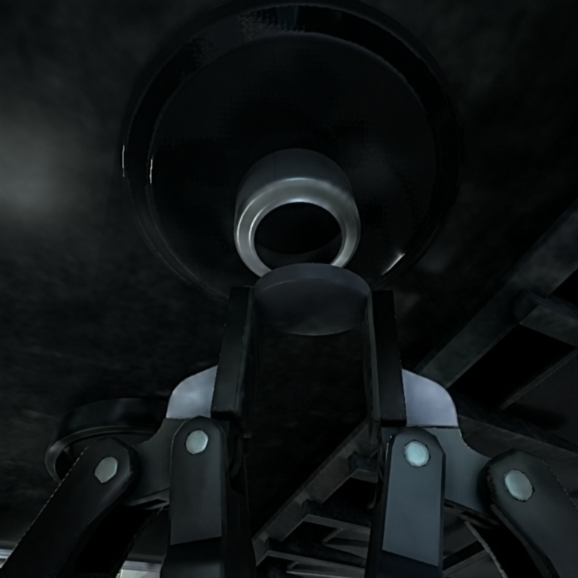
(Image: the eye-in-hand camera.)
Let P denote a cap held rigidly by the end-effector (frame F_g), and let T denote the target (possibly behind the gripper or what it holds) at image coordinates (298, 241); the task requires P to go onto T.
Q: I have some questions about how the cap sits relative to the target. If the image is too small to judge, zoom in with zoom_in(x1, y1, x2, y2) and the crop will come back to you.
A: zoom_in(180, 120, 440, 380)
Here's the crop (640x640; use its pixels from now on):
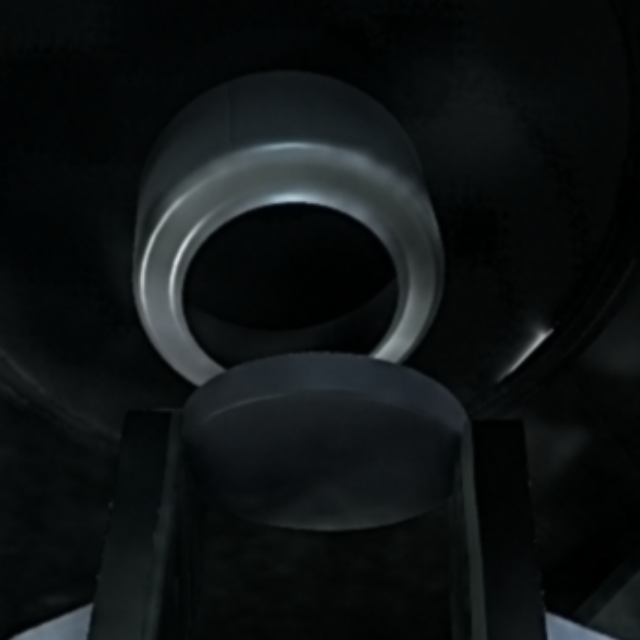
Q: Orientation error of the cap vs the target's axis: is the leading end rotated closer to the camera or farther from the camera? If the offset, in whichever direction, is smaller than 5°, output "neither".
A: closer
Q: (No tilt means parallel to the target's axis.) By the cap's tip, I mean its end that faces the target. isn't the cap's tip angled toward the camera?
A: yes
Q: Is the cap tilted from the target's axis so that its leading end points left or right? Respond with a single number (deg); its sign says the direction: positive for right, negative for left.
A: 7
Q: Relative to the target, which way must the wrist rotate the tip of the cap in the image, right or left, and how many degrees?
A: Left, 7 degrees
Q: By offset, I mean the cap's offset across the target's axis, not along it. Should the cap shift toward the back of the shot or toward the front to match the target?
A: Toward the front
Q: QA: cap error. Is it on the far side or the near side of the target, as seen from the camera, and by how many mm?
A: Far side, 2 mm
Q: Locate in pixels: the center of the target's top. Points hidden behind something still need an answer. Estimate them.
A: [291, 298]
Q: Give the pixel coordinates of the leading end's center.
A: [322, 429]
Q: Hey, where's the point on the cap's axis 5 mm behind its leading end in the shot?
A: [322, 466]
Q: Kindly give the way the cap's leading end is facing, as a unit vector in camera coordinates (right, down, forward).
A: [0.05, -0.86, 0.52]
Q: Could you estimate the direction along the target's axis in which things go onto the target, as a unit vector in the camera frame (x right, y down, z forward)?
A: [-0.04, -0.63, 0.77]
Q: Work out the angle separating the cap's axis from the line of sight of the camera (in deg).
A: 60
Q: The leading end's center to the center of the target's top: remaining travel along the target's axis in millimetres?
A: 27 mm
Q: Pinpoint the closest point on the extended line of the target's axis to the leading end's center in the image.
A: [304, 419]
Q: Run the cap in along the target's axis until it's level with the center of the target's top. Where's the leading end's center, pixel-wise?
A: [306, 307]
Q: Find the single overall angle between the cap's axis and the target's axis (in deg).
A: 20
